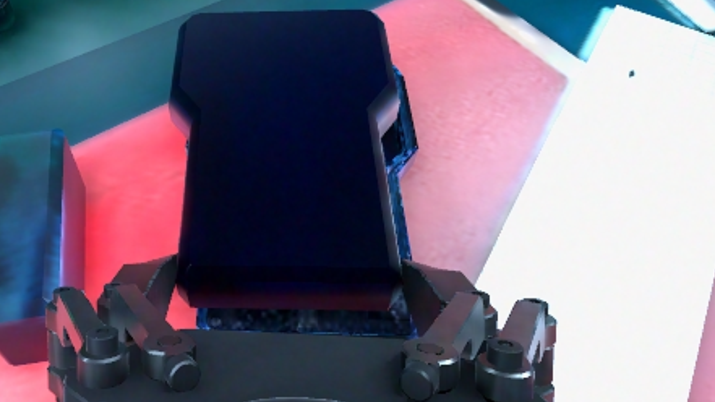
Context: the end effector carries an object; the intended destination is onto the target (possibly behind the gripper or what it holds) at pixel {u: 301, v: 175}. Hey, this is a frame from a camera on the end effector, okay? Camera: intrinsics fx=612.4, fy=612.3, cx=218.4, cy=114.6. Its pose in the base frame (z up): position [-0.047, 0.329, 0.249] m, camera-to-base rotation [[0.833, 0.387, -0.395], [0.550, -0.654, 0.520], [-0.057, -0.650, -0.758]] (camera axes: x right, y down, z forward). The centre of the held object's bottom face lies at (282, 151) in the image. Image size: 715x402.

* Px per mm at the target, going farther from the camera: 1.9
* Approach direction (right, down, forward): [0.06, 0.65, 0.76]
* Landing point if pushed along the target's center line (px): (282, 160)
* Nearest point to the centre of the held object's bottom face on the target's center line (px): (302, 166)
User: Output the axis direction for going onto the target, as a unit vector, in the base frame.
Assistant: [0.00, 0.00, -1.00]
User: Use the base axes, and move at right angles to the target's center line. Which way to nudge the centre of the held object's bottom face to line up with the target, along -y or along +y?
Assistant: -y
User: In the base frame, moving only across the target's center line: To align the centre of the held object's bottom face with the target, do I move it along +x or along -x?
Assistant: +x
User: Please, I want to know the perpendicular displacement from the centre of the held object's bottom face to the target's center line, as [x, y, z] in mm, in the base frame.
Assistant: [11.2, -2.7, 0.0]
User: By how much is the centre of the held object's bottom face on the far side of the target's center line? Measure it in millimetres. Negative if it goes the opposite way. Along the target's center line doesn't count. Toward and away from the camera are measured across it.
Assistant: 7.4
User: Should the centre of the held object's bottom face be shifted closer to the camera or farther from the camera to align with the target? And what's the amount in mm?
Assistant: 7.4 mm closer
